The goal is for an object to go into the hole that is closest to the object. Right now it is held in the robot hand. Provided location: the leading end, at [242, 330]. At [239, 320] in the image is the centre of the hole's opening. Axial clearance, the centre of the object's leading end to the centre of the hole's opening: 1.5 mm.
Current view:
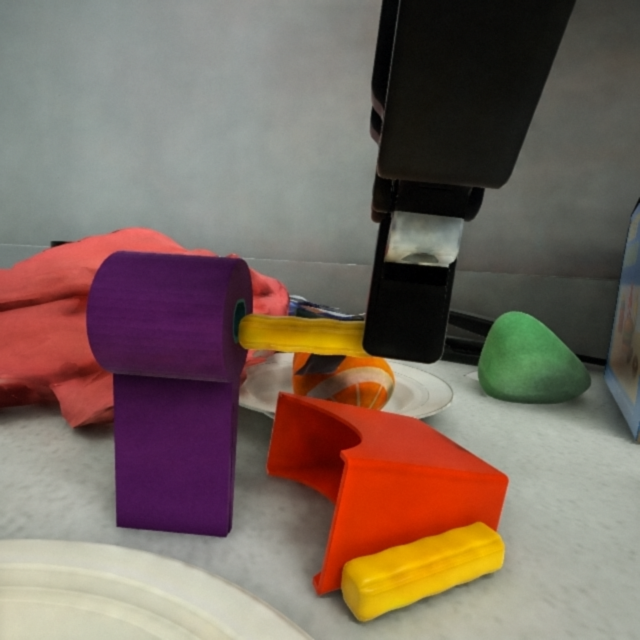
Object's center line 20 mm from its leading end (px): [305, 334]
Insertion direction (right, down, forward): [-1.00, -0.07, 0.04]
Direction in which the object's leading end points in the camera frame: [-0.99, -0.07, 0.10]
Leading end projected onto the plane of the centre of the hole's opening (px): [237, 329]
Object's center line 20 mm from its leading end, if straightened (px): [305, 334]
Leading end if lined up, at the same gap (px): [244, 320]
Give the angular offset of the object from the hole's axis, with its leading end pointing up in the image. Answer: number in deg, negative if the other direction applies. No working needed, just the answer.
0
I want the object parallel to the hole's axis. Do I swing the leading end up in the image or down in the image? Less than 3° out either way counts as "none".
none
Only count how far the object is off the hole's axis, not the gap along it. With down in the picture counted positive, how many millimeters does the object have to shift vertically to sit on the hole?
-3.0 mm
